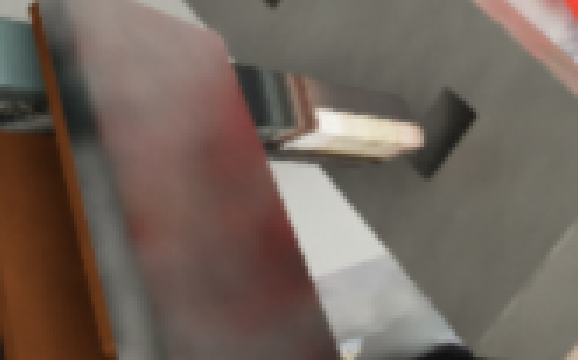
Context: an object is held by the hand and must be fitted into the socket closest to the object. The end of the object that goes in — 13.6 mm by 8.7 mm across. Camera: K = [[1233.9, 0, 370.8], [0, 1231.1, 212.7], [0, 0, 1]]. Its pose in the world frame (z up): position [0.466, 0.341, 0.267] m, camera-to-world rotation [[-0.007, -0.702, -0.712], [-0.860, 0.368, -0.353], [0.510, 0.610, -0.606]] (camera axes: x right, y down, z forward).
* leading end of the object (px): [390, 135]
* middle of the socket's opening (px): [437, 133]
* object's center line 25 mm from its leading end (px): [298, 122]
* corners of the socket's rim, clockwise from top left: [447, 83], [478, 115], [428, 183], [398, 150]
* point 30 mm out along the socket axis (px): [315, 87]
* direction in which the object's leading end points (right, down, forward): [0.59, 0.03, 0.81]
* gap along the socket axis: 2 mm
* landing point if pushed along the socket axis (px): [398, 138]

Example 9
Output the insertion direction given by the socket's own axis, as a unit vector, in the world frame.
[-0.66, -0.75, 0.00]

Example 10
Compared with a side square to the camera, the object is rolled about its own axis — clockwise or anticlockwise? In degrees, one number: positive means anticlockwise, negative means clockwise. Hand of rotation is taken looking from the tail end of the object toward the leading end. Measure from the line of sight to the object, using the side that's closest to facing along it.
26.3

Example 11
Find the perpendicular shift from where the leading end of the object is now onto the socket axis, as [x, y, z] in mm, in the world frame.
[4.4, -3.8, 6.4]

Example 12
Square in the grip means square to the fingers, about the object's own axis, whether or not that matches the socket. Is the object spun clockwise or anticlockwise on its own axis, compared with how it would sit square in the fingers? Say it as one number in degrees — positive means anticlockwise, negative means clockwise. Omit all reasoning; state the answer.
-14.5

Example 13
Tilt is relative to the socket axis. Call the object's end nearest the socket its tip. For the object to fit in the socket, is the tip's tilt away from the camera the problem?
Yes

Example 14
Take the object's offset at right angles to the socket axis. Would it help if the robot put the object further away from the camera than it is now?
No

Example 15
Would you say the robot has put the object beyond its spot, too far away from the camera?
Yes

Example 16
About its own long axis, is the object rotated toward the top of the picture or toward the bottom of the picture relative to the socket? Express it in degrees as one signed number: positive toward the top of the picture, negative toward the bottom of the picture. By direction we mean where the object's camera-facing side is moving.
-33.3

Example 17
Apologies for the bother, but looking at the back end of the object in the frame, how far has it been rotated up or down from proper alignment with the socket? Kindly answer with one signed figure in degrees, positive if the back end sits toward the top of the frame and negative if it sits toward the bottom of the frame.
-6.5°
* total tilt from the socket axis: 10.4°
